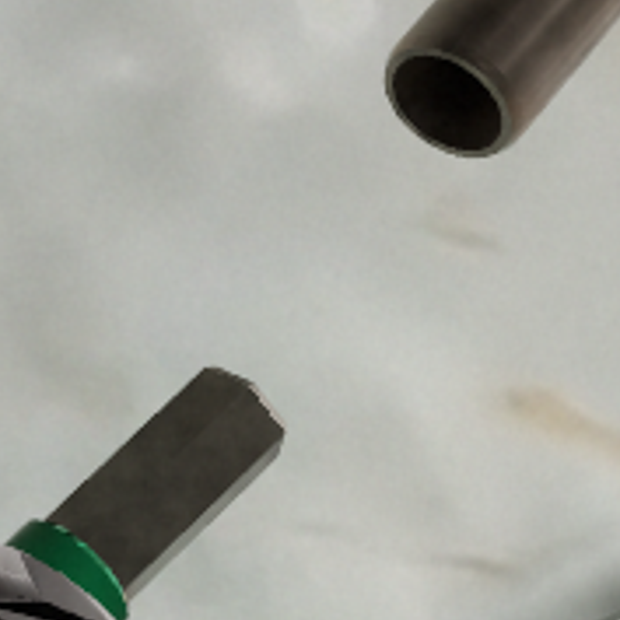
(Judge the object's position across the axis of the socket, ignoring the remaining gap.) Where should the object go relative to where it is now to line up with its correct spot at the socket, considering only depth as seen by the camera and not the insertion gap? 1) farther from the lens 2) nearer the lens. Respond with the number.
2

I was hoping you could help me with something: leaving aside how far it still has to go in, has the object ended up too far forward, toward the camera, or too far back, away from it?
back

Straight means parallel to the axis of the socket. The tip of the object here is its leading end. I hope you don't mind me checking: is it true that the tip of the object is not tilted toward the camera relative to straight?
No

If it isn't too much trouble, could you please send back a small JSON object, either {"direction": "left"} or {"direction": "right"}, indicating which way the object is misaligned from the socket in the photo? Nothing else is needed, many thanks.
{"direction": "right"}

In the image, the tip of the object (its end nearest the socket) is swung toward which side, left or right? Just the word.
right

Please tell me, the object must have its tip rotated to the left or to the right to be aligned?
To the left.
